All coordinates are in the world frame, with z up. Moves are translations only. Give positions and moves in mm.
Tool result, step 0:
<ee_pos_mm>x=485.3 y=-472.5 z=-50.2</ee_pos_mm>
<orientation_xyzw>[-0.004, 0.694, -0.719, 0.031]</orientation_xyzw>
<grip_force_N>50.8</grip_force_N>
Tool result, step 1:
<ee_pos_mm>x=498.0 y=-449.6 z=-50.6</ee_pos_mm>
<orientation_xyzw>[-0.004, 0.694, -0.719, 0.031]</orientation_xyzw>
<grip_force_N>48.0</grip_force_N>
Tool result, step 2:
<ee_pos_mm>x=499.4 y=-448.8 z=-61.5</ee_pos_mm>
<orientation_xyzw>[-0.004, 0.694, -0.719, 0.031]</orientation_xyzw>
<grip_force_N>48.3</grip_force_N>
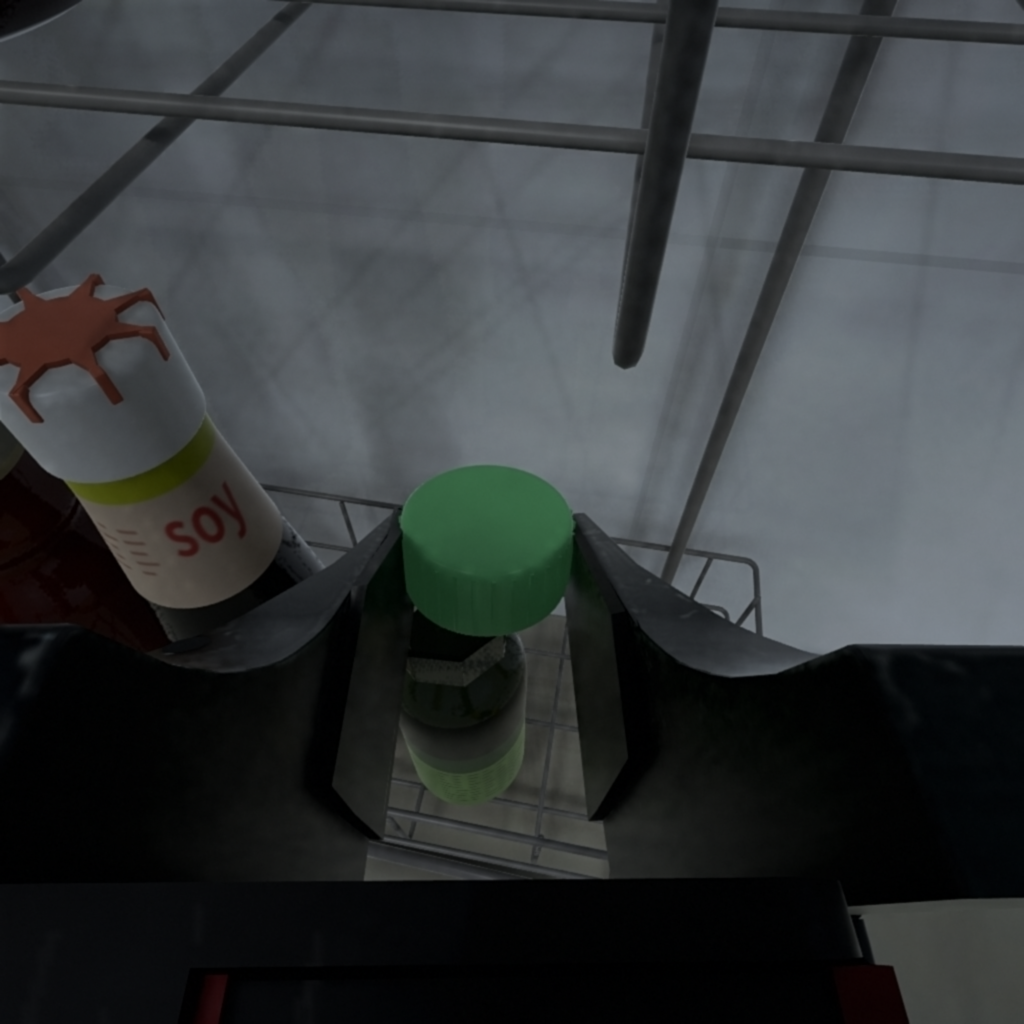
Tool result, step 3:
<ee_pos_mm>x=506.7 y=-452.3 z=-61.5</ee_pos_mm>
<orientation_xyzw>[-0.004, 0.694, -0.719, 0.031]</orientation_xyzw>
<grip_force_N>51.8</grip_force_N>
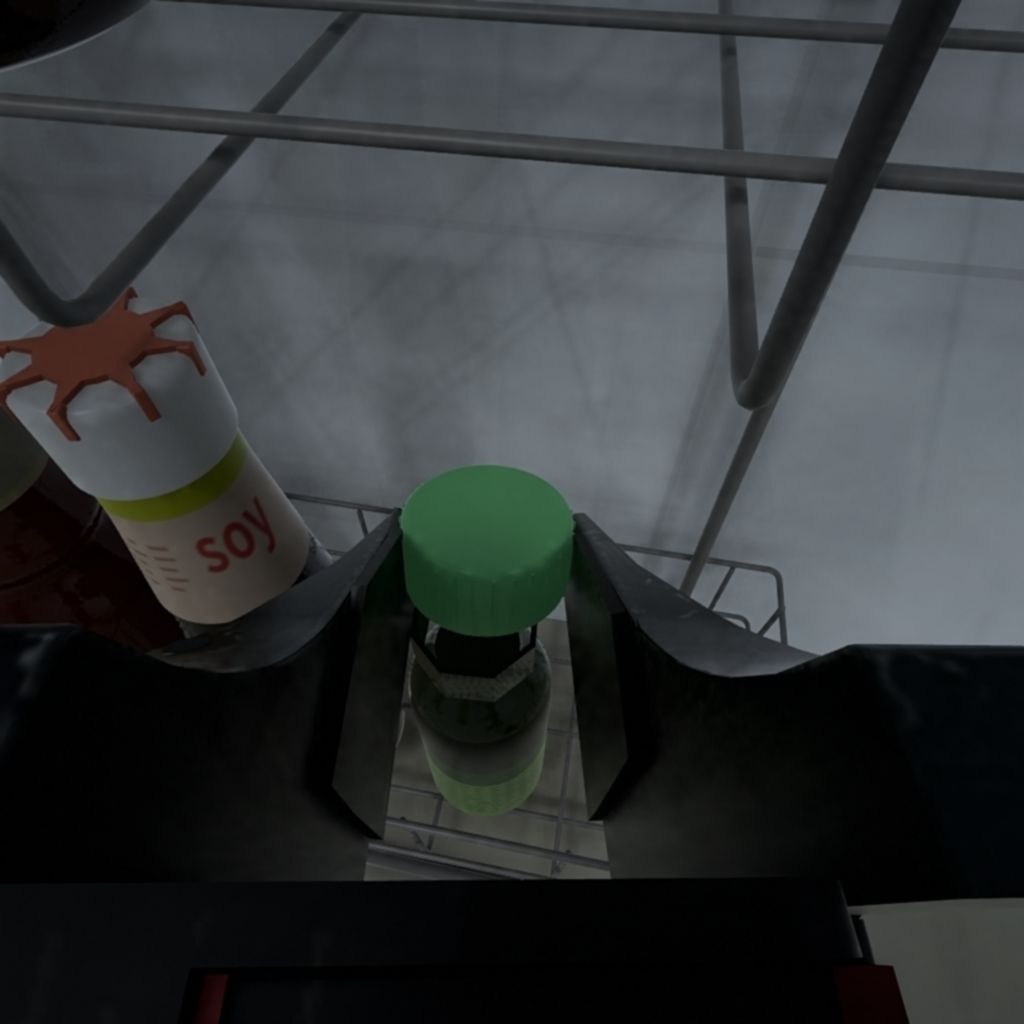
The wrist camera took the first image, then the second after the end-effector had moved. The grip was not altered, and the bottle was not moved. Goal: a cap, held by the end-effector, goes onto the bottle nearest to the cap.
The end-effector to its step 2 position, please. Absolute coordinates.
x=499.4 y=-448.8 z=-61.5
